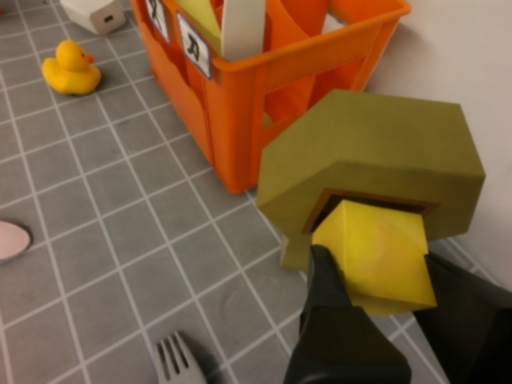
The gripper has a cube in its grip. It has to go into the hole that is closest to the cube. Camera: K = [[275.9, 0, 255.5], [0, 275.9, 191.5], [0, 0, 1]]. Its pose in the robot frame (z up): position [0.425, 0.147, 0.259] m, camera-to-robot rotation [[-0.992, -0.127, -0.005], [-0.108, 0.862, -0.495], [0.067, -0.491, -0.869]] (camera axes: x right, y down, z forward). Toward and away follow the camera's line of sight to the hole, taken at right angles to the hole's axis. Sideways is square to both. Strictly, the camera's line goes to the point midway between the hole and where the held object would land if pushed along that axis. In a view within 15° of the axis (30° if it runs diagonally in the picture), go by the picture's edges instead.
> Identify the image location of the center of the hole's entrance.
[361, 220]
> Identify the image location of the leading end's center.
[361, 223]
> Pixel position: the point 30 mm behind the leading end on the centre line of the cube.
[368, 293]
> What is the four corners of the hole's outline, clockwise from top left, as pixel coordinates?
[331, 193], [430, 205], [383, 241], [308, 231]
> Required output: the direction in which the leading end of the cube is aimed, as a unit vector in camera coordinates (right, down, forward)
[0.11, -0.86, 0.51]
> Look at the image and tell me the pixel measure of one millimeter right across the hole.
2.3
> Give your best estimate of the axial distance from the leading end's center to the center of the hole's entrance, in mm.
2.5 mm
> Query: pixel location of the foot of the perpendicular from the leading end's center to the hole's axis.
[361, 225]
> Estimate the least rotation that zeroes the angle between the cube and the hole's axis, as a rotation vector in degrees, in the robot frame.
[-1, 0, 0]
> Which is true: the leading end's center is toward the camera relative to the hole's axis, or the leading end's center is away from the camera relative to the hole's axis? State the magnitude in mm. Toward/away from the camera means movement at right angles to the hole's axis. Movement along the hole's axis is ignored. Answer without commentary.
toward, 2.4 mm
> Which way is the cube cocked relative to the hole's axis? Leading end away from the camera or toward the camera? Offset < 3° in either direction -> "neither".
neither
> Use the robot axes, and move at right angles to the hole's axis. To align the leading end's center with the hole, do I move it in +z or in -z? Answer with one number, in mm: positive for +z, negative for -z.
-2.2
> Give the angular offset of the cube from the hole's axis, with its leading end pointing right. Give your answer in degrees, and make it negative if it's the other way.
0
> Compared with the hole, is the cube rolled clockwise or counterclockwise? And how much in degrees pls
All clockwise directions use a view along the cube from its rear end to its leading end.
clockwise, 7°
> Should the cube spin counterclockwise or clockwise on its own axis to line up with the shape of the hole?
counterclockwise
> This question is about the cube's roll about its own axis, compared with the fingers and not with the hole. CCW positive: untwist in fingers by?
+9°
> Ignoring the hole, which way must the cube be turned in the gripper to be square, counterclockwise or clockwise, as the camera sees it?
It must be turned counterclockwise in the gripper.
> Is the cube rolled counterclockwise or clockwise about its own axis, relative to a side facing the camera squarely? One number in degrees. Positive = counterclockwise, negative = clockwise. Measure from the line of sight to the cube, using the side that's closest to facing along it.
-30
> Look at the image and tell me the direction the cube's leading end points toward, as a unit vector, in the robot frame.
[0.00, -1.00, -0.01]
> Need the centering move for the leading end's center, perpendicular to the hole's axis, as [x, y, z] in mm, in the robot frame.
[-0.9, 0.0, -2.2]
